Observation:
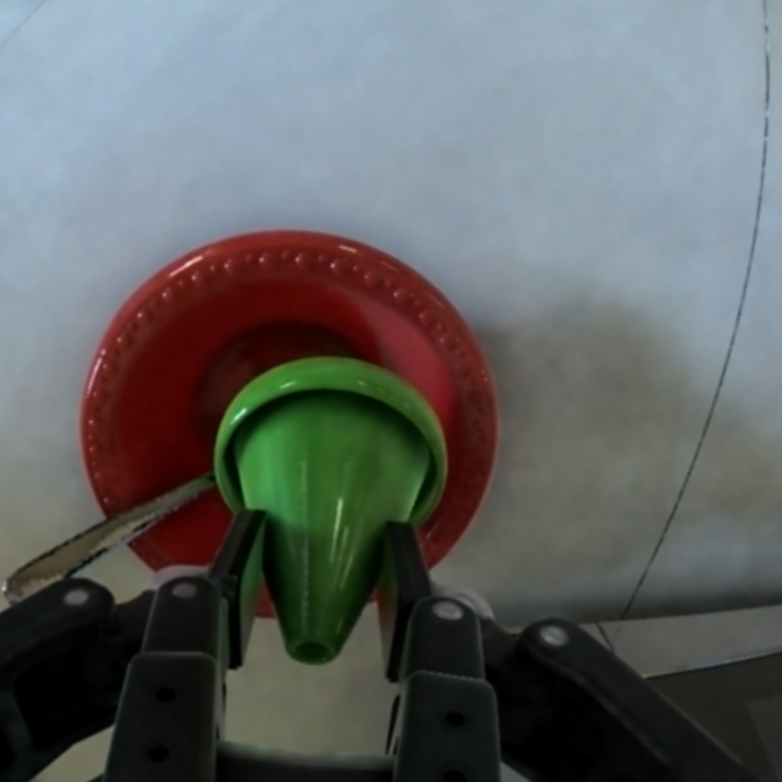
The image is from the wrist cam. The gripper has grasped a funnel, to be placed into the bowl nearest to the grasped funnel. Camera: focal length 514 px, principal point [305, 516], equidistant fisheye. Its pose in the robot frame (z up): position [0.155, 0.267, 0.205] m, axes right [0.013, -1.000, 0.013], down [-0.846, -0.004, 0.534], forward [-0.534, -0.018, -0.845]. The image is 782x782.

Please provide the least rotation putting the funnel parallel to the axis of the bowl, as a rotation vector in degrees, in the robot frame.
[6, 12, 0]
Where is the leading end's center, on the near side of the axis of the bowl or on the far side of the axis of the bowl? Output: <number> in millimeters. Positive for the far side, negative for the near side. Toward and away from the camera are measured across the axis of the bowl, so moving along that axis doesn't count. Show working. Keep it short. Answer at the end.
Leading end at [331, 456], bowl at [287, 464]
Gap along the axis ≈ 12.0 mm
Pushed straight in, it lands at [329, 440]
Its miss has a component of 22.6 px to the near side
Scale that way ≈ 2.71 px/mm
Offset = 22.6 / 2.71 = 8.3 mm
=> -8.3
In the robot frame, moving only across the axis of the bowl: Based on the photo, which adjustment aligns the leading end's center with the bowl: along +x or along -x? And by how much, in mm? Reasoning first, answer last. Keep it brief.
Move right ≈ -14.4 mm, along [0.05, -1.00, 0.00]
Move to the far side ≈ 8.3 mm, along [-1.00, -0.05, 0.00]
x: -14.4 × 0.05 + 8.3 × -1.0 = -9.0 mm
=> -x, 9.0 mm
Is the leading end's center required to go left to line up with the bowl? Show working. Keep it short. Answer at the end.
Leading end at [331, 456], bowl at [287, 464]
Gap along the axis ≈ 12.0 mm
Pushed straight in, it lands at [329, 440]
Its miss has a component of 43.0 px right
Scale that way ≈ 3.0 px/mm
Offset = 43.0 / 3.0 = 14.3 mm
=> Yes
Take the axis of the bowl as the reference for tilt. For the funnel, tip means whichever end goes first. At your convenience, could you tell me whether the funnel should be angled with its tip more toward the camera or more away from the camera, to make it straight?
Away
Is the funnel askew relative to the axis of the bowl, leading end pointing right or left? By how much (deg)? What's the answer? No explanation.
Right, 6°
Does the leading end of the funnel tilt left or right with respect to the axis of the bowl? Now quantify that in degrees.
Right, 6°
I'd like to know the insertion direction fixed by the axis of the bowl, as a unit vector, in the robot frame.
[0.00, 0.00, -1.00]
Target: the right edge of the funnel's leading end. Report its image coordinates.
[443, 460]
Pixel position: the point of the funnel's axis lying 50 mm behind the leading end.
[320, 584]
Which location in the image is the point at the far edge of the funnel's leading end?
[334, 534]
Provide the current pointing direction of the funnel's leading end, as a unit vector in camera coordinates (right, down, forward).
[0.09, -0.70, 0.71]
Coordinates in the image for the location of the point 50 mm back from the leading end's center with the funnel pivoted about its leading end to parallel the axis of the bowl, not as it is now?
[344, 552]
